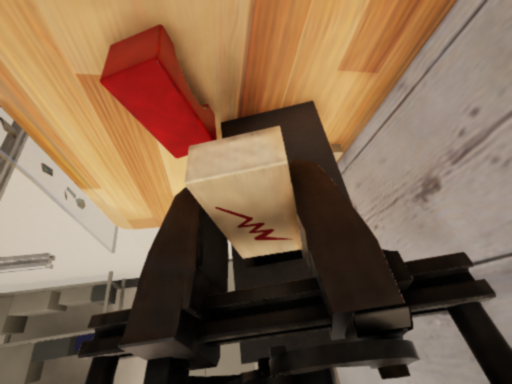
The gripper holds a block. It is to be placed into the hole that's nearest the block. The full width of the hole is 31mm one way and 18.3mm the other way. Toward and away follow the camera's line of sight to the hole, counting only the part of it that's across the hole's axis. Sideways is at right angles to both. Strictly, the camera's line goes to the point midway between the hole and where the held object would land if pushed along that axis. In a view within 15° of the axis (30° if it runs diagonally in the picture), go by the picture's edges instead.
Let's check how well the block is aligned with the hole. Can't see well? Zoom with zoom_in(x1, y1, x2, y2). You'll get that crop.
zoom_in(200, 110, 380, 290)
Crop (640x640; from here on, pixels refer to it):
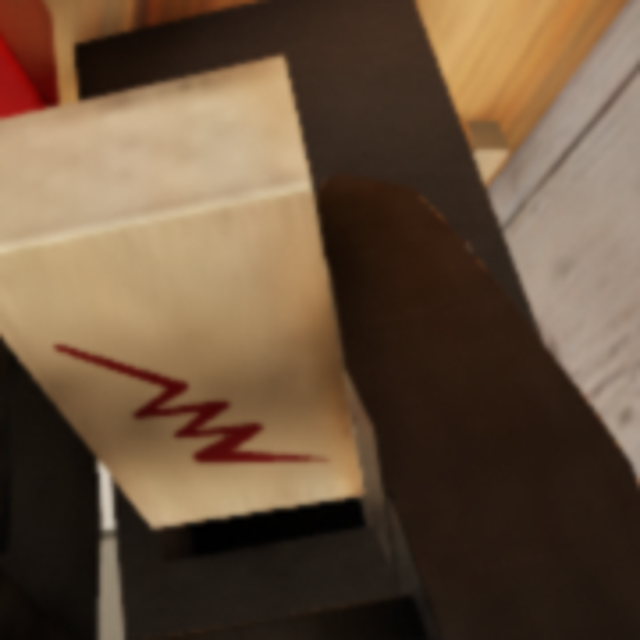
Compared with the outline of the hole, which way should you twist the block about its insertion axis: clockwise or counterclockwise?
Twist it counterclockwise.
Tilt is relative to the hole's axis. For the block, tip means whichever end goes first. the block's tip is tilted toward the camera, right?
yes
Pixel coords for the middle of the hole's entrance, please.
(258, 481)
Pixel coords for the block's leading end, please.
(250, 460)
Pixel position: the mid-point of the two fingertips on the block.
(191, 293)
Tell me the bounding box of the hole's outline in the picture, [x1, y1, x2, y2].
[149, 403, 377, 562]
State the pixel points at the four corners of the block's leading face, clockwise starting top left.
(148, 427), (343, 393), (365, 498), (153, 531)
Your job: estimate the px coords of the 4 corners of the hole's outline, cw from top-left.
(149, 441), (348, 403), (377, 524), (163, 562)
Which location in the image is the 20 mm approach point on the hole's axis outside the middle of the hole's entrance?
(240, 440)
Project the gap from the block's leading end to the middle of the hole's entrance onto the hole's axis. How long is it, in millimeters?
10.5 mm
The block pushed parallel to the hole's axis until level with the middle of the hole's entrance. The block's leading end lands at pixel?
(259, 480)
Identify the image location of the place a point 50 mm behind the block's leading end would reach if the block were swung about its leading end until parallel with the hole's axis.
(179, 293)
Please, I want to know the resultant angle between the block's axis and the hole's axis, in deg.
7°
